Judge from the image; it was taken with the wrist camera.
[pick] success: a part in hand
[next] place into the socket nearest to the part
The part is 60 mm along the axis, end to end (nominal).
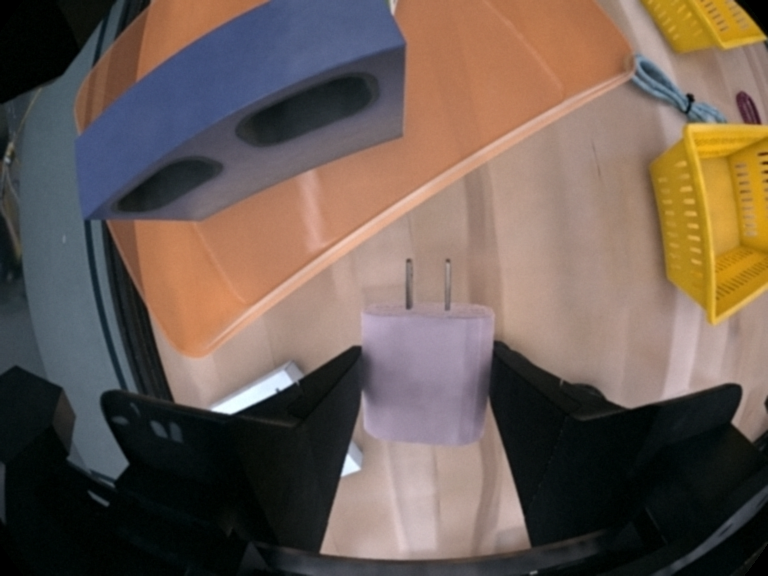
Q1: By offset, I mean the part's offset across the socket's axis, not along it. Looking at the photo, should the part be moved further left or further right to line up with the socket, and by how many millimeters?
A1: Further left, 21.7 mm

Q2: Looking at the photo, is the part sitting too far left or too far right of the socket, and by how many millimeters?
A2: Too far right, 21.7 mm

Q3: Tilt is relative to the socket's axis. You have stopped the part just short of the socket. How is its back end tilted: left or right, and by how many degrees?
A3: Left, 18°

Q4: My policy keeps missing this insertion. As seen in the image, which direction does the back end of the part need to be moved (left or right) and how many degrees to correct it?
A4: Right, 18 degrees

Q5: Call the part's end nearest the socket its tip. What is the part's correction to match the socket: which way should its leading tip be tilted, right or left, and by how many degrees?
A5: Left, 18 degrees

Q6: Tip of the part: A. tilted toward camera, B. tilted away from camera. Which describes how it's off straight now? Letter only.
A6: B

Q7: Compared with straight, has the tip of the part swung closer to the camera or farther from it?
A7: farther
